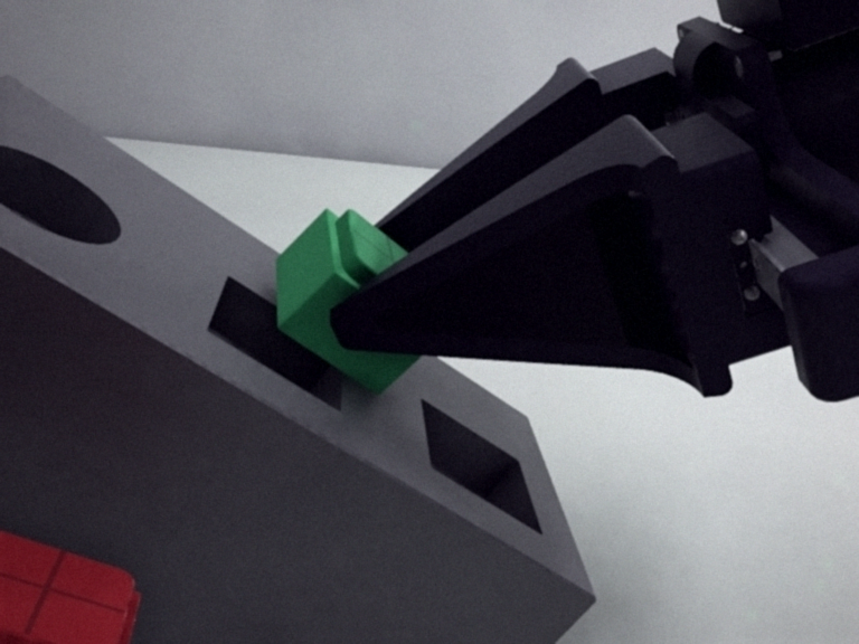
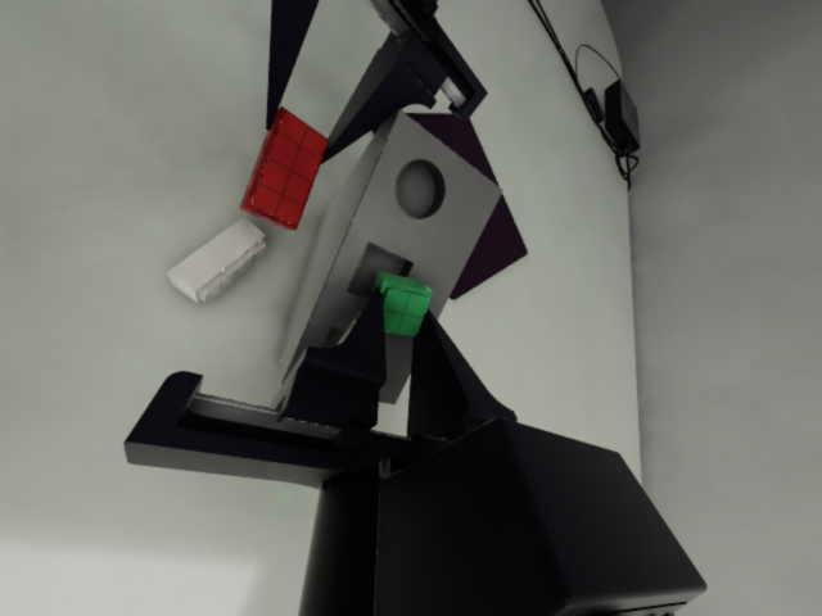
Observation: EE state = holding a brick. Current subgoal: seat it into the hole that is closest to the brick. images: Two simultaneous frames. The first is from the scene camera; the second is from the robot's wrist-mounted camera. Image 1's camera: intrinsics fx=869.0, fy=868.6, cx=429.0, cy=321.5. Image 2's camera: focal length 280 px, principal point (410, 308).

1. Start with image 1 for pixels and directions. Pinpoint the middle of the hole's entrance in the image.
(281, 340)

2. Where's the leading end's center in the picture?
(326, 325)

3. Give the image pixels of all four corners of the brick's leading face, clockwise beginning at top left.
(275, 258), (366, 323), (379, 396), (277, 328)

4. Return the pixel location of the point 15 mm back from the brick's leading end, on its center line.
(367, 286)

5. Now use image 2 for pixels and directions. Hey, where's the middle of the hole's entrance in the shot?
(381, 276)

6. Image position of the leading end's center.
(394, 298)

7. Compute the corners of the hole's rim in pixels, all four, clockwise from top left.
(368, 241), (413, 263), (392, 308), (346, 291)

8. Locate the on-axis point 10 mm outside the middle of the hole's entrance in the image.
(385, 280)

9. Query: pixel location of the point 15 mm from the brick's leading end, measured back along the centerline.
(399, 307)

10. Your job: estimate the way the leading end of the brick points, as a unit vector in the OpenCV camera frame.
[-0.25, -0.40, 0.88]

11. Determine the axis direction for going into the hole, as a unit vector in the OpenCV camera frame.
[-0.38, -0.32, 0.87]

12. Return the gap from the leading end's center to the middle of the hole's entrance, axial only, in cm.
0.39

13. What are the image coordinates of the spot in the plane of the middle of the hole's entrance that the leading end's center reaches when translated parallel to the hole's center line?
(392, 297)

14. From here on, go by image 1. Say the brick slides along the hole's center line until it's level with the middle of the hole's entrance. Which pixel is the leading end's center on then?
(317, 337)

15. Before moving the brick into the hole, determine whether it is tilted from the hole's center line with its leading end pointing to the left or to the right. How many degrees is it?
8° left

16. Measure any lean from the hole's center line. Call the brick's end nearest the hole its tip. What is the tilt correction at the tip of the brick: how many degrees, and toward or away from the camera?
3° toward the camera

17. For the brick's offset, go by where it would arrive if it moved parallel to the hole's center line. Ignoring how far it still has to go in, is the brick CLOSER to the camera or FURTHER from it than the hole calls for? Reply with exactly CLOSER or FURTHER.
FURTHER

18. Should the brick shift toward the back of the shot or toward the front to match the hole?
Toward the front

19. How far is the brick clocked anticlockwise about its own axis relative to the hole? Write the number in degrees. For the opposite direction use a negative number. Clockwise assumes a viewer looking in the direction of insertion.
11

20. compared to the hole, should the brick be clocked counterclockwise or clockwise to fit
clockwise
